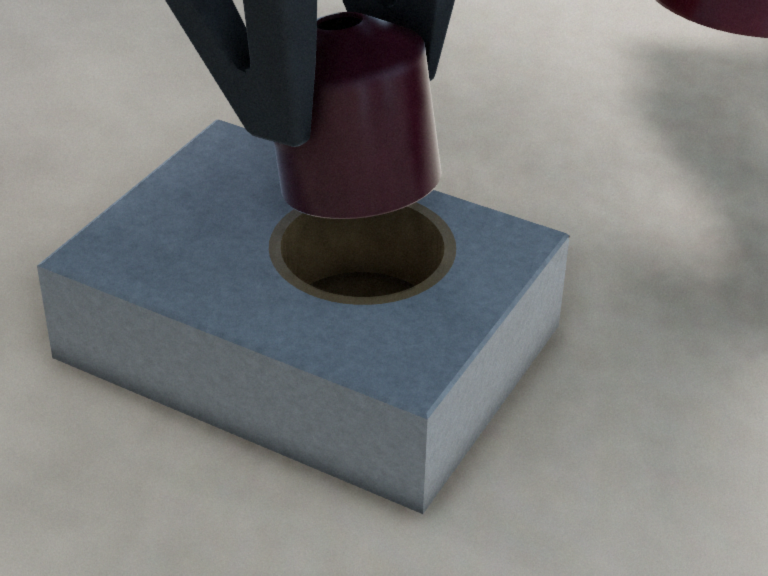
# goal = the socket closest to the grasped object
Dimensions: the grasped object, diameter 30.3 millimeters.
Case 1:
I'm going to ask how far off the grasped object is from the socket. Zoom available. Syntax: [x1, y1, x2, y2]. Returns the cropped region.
[130, 10, 590, 470]
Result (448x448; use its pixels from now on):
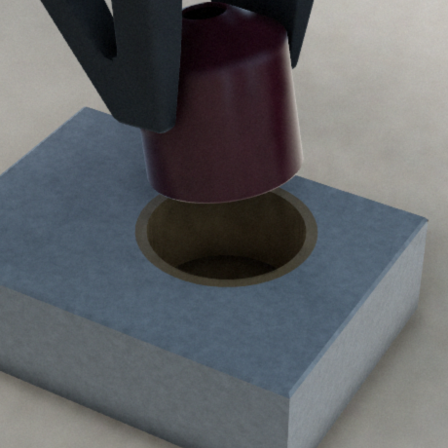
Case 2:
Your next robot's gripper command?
Swing the grasped object's upper end 8 deg right and 9 deg closer to the camera, pivoting on its bottom. Then push it straight in.
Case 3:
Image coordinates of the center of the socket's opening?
[226, 229]
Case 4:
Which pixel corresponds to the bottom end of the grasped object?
[225, 167]
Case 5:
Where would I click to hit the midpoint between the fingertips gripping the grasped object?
[208, 97]
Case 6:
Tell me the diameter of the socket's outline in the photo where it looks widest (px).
160
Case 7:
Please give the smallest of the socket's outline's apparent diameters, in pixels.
96
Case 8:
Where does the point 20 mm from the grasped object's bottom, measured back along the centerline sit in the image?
[211, 71]
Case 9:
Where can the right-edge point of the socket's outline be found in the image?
[306, 230]
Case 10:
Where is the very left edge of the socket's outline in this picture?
[146, 228]
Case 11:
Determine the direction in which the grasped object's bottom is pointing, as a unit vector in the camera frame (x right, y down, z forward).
[0.12, 0.86, 0.50]
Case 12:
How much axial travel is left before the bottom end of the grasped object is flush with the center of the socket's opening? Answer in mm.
14.6 mm
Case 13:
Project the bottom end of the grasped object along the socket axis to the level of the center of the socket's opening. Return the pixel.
[224, 227]
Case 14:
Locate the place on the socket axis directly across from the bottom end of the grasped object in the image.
[227, 168]
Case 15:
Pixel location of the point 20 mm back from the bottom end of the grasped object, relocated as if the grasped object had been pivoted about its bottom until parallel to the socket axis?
[226, 77]
